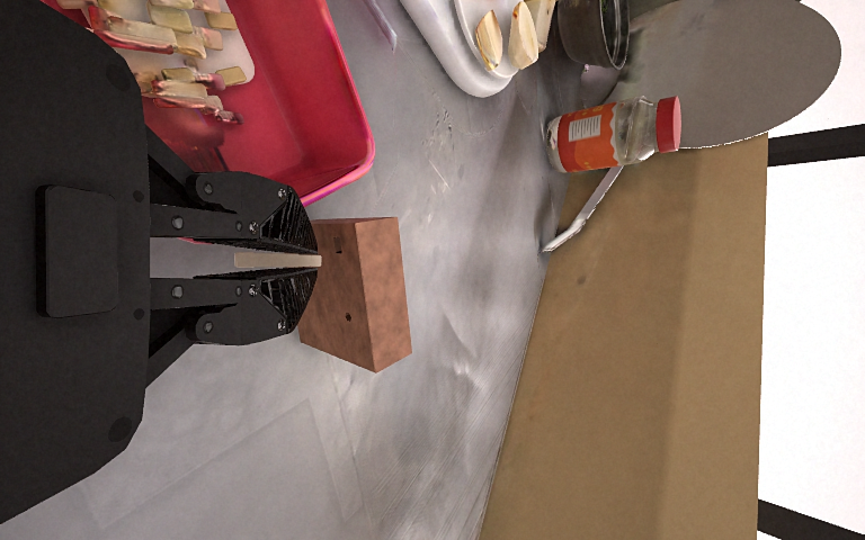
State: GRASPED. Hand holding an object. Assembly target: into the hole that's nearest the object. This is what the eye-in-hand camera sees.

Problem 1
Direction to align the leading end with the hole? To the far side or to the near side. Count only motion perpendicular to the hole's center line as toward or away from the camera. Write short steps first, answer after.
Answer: Leading end at [320, 260], hole at [337, 245]
Gap along the axis ≈ 10.6 mm
Pushed straight in, it lands at [335, 257]
Its miss has a component of 4.9 px to the far side
Scale that way ≈ 0.93 px/mm
Offset = 4.9 / 0.93 = 5.3 mm
Answer: Near side
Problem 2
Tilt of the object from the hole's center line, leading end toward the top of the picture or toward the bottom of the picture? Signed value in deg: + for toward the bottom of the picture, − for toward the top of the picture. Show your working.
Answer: Leading end at [320, 260]
30 mm back along its center line: [268, 260]
If it were straight, that would be at [269, 272]
The difference has a component of 12.2 px toward the top of the picture
At about 1.93 px/mm, that's 12.2 / 1.93 = 6.3 mm
Its back end leans asin(6.3 / 30) = 12° that way, so its leading end points toward the bottom of the picture
Answer: +12
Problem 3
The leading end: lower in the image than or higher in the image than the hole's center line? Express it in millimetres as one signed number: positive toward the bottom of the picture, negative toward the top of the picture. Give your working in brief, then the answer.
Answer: Leading end at [320, 260], hole at [337, 245]
Gap along the axis ≈ 10.6 mm
Pushed straight in, it lands at [335, 257]
Its miss has a component of 11.4 px toward the bottom of the picture
Scale that way ≈ 1.68 px/mm
Offset = 11.4 / 1.68 = 6.8 mm
Answer: +6.8
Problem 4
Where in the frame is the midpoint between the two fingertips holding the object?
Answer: [310, 260]
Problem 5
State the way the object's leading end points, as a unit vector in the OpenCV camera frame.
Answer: [0.65, -0.01, 0.76]
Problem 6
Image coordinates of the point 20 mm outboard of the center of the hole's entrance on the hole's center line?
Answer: [307, 251]
